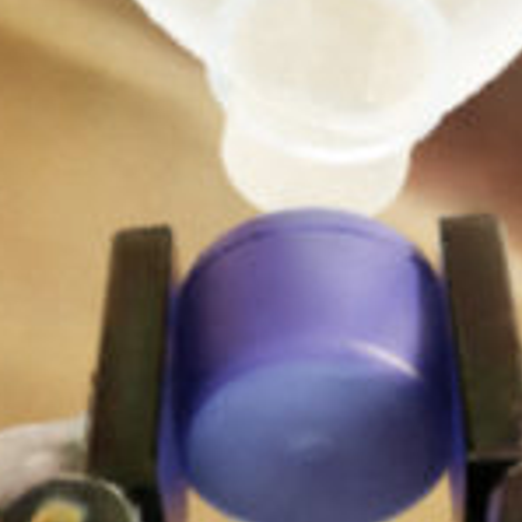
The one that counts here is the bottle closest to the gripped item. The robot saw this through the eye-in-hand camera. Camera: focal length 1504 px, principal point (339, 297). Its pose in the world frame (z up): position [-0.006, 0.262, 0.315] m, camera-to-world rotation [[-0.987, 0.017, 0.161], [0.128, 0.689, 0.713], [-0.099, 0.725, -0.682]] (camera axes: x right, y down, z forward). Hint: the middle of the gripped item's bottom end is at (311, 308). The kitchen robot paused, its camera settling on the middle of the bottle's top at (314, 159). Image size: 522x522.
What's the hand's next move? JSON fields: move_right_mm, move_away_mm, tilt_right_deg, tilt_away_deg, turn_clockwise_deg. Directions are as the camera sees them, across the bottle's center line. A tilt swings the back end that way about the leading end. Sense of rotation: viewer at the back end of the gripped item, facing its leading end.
{"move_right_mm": -2.4, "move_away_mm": 2.2, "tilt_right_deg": -6, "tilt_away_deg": 7, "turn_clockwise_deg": 0}
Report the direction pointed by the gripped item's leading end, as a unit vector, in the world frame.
[0.14, 0.09, -0.99]
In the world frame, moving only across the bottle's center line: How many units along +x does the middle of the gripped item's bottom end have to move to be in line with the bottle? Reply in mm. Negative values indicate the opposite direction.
2.8
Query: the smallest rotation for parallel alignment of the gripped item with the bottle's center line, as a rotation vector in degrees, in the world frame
[-5, 8, 0]
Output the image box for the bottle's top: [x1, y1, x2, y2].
[223, 86, 406, 226]
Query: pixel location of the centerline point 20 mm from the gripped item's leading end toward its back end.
(314, 439)
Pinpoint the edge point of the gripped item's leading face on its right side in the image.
(442, 319)
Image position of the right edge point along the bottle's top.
(407, 174)
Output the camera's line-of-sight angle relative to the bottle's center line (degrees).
42°
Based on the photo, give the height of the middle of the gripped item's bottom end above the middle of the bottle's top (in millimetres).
26.6 mm
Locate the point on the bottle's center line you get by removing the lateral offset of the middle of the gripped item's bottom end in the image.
(288, 318)
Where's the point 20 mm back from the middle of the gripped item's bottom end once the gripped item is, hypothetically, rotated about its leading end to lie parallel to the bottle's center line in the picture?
(289, 452)
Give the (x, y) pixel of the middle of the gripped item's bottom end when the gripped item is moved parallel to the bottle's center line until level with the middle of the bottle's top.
(335, 149)
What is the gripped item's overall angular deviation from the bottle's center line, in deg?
10°
